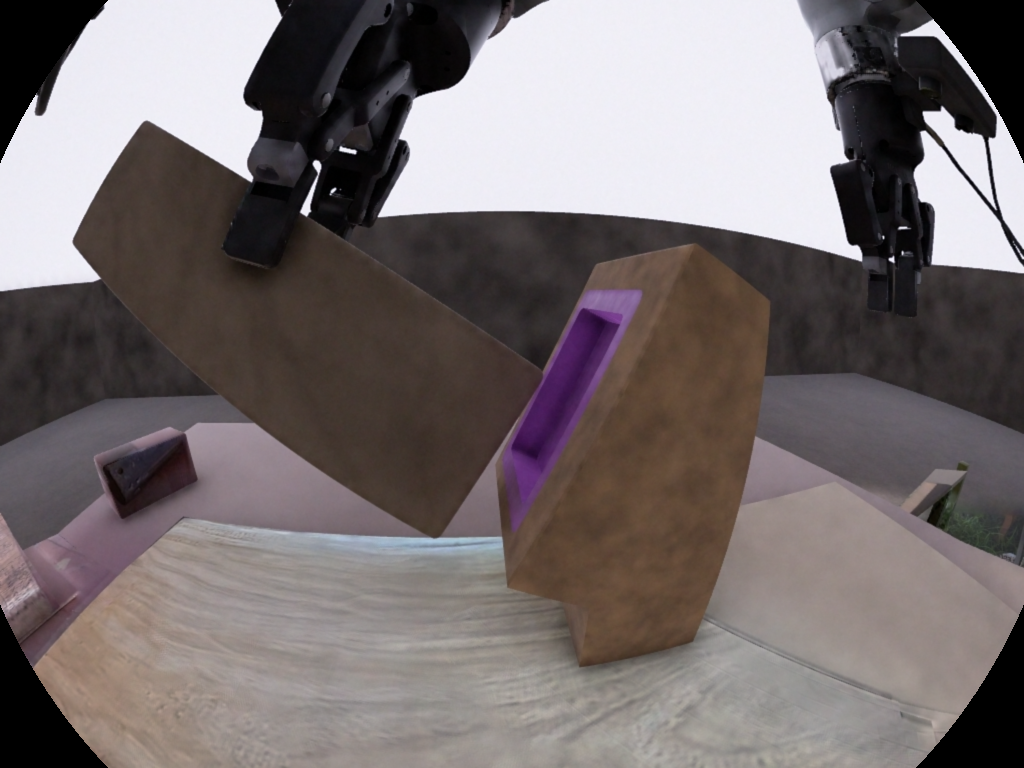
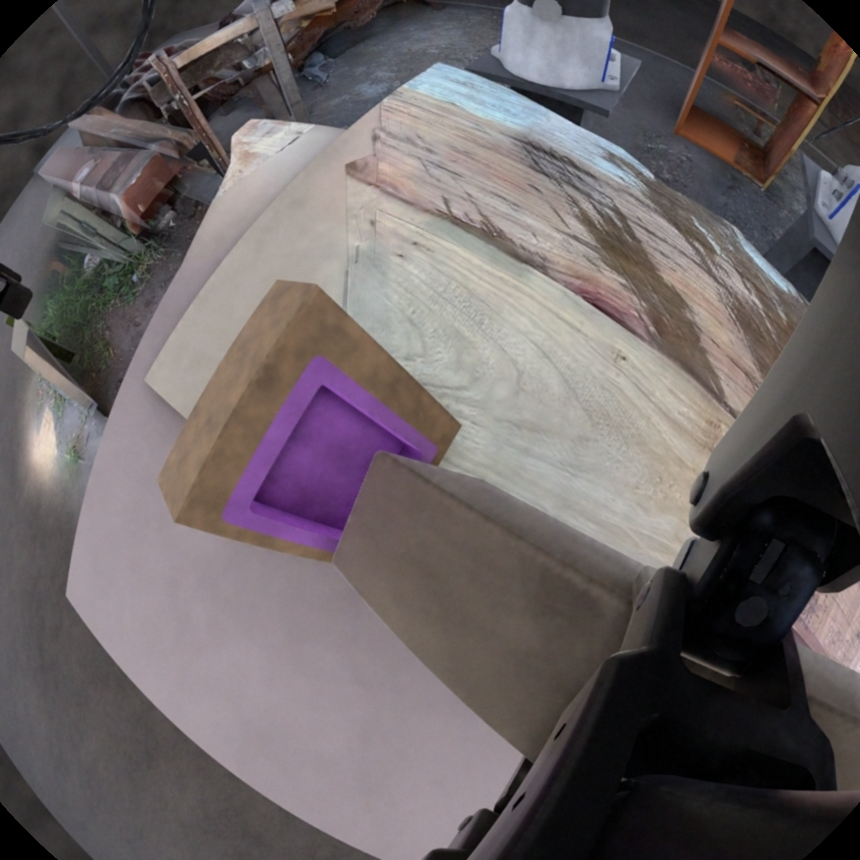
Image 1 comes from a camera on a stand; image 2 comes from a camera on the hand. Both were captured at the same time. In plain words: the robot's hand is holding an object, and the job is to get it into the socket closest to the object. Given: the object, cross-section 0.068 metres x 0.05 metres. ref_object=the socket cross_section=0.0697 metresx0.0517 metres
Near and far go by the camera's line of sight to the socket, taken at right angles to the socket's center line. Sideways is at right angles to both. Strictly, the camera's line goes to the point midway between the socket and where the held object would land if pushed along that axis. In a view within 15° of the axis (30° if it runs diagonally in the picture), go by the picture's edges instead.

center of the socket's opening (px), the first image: (557, 394)
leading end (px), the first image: (483, 446)
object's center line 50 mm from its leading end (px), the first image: (373, 375)
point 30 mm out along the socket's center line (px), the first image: (483, 360)
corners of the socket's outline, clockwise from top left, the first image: (581, 307), (625, 314), (522, 506), (510, 447)
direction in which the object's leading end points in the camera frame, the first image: [0.82, 0.54, 0.17]
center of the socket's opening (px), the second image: (347, 478)
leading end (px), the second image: (413, 517)
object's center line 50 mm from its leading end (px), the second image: (498, 579)
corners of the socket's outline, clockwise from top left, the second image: (323, 380), (424, 453), (367, 547), (246, 511)
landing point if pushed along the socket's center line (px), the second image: (388, 500)
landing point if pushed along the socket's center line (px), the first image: (520, 461)
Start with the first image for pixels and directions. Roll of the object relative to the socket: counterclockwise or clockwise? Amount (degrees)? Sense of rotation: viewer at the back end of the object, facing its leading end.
counterclockwise, 12°
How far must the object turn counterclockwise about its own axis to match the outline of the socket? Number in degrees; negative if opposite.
-12
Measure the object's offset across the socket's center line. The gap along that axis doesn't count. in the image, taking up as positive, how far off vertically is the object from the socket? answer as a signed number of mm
-29.2 mm
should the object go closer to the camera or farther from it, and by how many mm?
closer to the camera, 9.0 mm
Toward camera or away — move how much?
9.0 mm toward the camera.
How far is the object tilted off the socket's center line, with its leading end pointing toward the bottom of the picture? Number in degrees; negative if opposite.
9
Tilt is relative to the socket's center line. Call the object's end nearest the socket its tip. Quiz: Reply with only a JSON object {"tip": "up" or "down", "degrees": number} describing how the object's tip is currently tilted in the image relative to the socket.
{"tip": "down", "degrees": 9}
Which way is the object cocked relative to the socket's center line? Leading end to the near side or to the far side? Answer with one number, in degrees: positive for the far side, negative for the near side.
1
